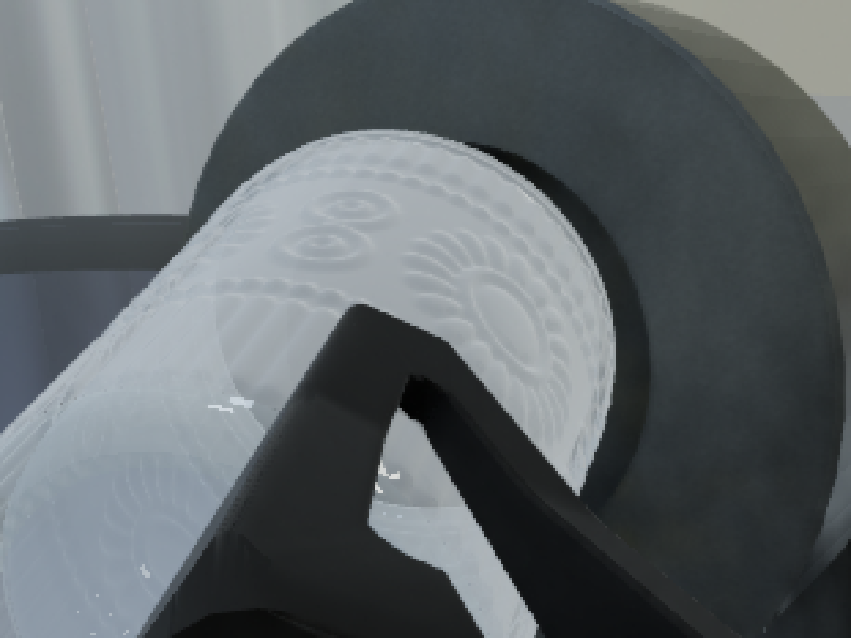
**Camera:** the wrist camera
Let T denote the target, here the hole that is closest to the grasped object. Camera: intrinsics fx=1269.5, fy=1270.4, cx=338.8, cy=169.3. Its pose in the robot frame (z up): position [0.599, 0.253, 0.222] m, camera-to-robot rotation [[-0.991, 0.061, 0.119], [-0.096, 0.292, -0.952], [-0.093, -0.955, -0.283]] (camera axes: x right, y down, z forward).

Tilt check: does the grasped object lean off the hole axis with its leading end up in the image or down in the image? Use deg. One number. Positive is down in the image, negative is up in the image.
-21

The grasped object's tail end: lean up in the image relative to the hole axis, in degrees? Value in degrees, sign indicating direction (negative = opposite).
-21

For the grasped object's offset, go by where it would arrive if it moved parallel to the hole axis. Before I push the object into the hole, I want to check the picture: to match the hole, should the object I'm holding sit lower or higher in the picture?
lower

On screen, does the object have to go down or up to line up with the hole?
Down

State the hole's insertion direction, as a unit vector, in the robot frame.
[-0.48, -0.84, -0.27]

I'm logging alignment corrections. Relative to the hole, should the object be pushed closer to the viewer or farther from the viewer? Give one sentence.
It should be pushed farther from the viewer.

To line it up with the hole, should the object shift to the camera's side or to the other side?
the other side

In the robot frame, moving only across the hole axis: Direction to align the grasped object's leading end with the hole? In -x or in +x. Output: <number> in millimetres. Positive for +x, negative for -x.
0.9

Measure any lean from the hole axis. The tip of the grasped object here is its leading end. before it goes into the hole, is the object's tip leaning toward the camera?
no

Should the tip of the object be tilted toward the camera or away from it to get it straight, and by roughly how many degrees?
Toward the camera, 12°

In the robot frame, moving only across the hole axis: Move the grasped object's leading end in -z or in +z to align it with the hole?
-z

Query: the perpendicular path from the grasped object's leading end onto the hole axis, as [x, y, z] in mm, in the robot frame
[0.9, 1.4, -6.0]
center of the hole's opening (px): (451, 350)
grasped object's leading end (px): (400, 331)
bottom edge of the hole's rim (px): (503, 560)
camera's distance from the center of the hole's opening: 25.5 cm
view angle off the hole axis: 32°
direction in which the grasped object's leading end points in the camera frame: [0.29, -0.30, 0.91]
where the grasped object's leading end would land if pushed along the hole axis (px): (453, 319)
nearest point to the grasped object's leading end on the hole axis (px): (397, 364)
